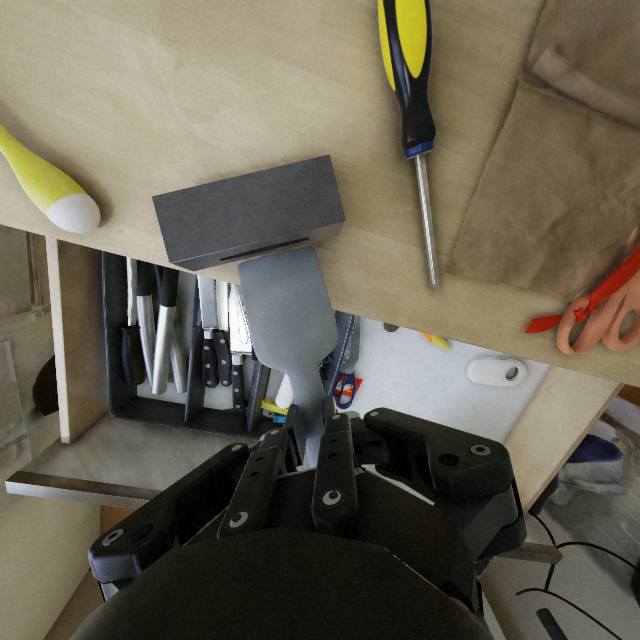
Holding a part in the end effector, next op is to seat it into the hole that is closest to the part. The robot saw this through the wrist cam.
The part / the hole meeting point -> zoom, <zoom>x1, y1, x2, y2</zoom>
<zoom>110, 200, 430, 520</zoom>
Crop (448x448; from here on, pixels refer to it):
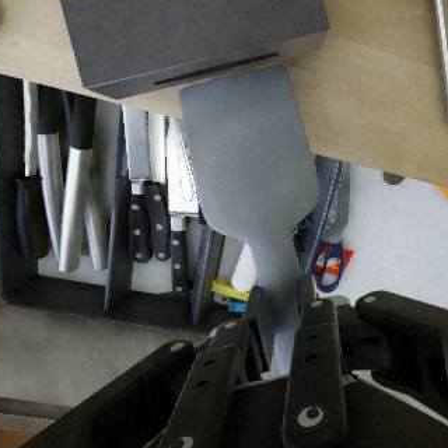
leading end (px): (230, 75)
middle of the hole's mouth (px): (217, 68)
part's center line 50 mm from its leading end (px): (255, 174)
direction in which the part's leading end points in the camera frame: [-0.25, -0.97, 0.07]
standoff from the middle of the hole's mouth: 2.7 mm
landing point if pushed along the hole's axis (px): (229, 70)
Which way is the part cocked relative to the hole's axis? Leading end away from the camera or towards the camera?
away
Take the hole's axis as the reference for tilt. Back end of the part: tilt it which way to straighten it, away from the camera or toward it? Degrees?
Away from the camera, 6°
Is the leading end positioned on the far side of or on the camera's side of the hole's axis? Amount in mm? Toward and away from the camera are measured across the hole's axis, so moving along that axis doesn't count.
Can't tell exactly from this view: probably between 2.0 mm to the far side and 12.0 mm to the far side. I'd look again from closer, or from another side.
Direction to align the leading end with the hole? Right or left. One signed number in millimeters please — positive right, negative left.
-5.4
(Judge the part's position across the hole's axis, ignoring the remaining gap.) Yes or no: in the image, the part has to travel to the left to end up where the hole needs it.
Yes
